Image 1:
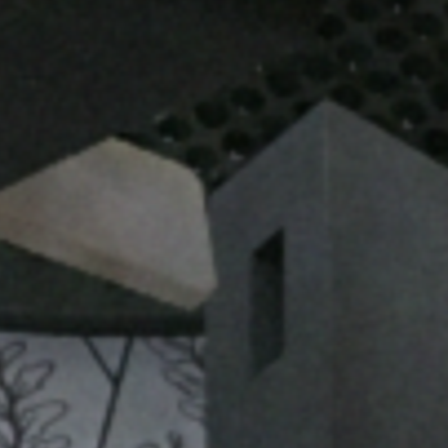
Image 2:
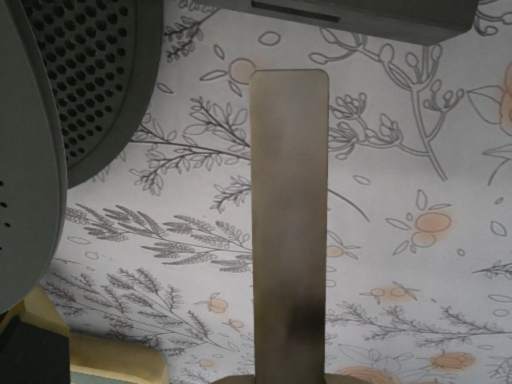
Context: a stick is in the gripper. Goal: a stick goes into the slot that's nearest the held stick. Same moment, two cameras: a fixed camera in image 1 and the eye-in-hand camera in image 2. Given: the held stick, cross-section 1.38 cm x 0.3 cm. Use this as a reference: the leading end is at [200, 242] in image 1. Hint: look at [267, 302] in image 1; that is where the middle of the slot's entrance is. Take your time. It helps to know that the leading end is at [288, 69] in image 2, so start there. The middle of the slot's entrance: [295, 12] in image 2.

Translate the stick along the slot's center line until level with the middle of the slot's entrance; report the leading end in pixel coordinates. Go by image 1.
[287, 292]
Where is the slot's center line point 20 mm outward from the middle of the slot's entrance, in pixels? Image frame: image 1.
[91, 202]
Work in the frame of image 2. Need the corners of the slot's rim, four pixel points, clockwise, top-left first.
[250, 0], [341, 17], [337, 23], [251, 7]
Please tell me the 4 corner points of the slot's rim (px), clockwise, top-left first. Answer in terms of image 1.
[250, 253], [285, 224], [285, 353], [250, 382]
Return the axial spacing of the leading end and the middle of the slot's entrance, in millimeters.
9.9 mm
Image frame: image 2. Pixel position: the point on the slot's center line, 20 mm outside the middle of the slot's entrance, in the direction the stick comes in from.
[273, 126]
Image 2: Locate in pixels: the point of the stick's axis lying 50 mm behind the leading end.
[289, 334]
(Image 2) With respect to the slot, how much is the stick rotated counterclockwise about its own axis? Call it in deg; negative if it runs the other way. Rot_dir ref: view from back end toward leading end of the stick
-2
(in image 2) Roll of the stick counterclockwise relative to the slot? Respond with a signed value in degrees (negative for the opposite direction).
-2
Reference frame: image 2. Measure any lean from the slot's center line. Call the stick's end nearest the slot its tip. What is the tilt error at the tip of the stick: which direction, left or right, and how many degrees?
Left, 11°
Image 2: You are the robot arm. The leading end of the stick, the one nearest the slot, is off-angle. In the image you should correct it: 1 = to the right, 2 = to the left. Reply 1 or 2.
1
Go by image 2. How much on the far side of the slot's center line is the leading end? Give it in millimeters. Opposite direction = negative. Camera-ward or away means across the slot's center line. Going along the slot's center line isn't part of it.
-2.7
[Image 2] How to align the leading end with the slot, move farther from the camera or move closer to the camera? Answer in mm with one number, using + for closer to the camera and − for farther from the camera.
-2.7
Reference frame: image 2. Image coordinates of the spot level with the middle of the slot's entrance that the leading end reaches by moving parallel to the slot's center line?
[300, 9]
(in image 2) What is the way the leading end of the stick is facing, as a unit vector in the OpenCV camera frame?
[-0.02, -0.98, -0.20]
